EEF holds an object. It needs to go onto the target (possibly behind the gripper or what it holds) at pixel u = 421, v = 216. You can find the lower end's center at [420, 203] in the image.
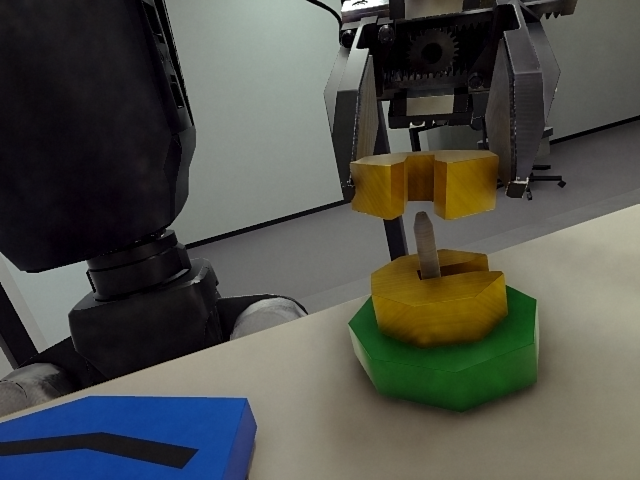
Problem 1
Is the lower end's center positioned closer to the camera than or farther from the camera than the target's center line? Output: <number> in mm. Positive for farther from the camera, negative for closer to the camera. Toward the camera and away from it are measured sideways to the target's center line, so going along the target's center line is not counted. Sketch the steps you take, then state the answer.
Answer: Lower end at [420, 203], target at [421, 216]
Gap along the axis ≈ 3.6 mm
Pushed straight on, it lands at [422, 215]
Its miss has a component of 0.2 px farther from the camera
Scale that way ≈ 0.95 px/mm
Offset = 0.2 / 0.95 = 0.2 mm
Answer: 0.2
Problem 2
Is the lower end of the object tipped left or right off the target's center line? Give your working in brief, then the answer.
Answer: Lower end at [420, 203]
10 mm back along its center line: [420, 167]
If it were straight, that would be at [414, 168]
The difference has a component of 6.1 px right
At about 3.83 px/mm, that's 6.1 / 3.83 = 1.6 mm
Its top leans asin(1.6 / 10) = 9° that way, so its lower end points left
Answer: left
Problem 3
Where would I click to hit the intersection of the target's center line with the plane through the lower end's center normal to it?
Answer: [419, 204]
